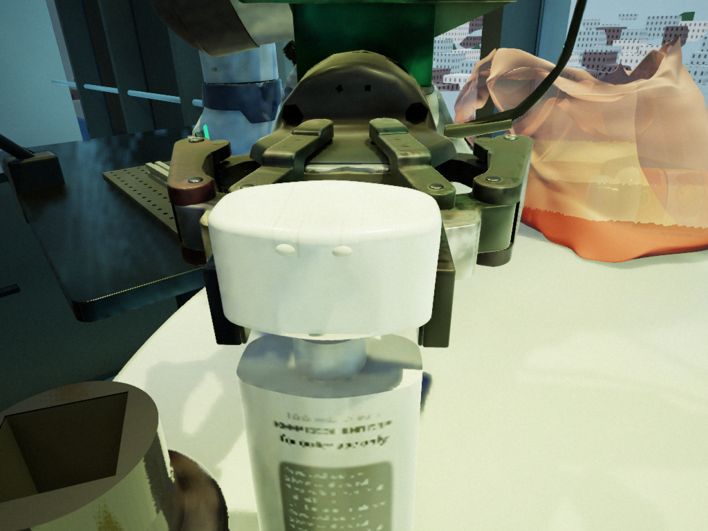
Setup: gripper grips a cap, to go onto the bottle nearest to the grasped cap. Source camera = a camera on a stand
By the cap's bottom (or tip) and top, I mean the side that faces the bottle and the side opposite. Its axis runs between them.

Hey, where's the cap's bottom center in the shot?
(328, 299)
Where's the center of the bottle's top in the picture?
(328, 323)
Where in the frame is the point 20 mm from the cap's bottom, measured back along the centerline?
(325, 218)
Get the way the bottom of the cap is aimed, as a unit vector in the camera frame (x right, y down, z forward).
[0.01, 0.88, 0.48]
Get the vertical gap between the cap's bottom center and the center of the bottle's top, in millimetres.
9.1 mm
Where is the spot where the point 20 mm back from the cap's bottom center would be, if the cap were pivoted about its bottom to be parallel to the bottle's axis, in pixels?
(325, 216)
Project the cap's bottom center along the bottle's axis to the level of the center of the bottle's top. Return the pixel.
(330, 333)
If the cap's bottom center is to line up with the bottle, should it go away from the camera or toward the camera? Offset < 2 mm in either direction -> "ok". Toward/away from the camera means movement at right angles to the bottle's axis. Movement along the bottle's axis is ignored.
Away
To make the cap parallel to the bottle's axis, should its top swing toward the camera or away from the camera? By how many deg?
Away, 3°
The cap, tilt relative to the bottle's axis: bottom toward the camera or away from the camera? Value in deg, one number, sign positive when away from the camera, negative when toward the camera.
3
